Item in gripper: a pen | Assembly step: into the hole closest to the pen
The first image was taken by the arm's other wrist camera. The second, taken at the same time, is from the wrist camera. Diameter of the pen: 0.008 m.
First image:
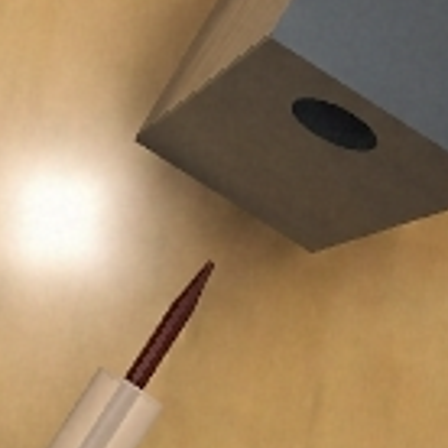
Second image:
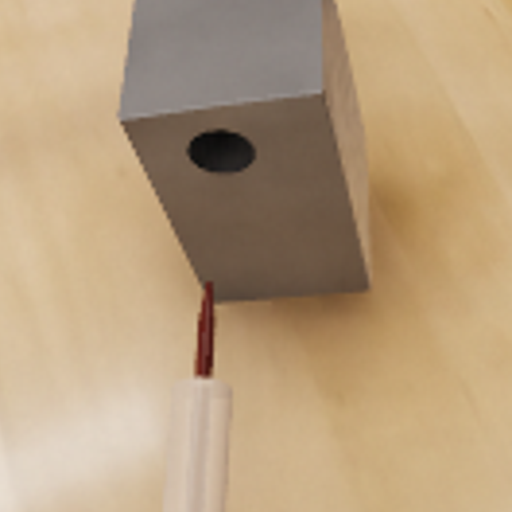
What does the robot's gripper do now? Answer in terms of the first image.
Swing the pen's rear end 2° right and 4° toward the camera, pivoting on its leading end. Move the pen 3.8 mm right and 5.4 mm toward the camera. Then slide it straight in.
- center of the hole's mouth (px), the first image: (333, 125)
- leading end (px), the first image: (211, 262)
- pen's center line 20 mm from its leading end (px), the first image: (110, 418)
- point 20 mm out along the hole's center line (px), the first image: (240, 285)
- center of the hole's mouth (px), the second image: (221, 152)
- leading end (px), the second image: (209, 282)
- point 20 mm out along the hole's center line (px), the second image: (214, 268)
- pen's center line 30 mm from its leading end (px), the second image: (195, 491)
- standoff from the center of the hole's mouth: 17.9 mm
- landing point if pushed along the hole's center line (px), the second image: (215, 181)
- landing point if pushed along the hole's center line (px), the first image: (292, 125)
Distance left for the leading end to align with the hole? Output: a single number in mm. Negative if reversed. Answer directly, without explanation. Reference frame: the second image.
-0.6
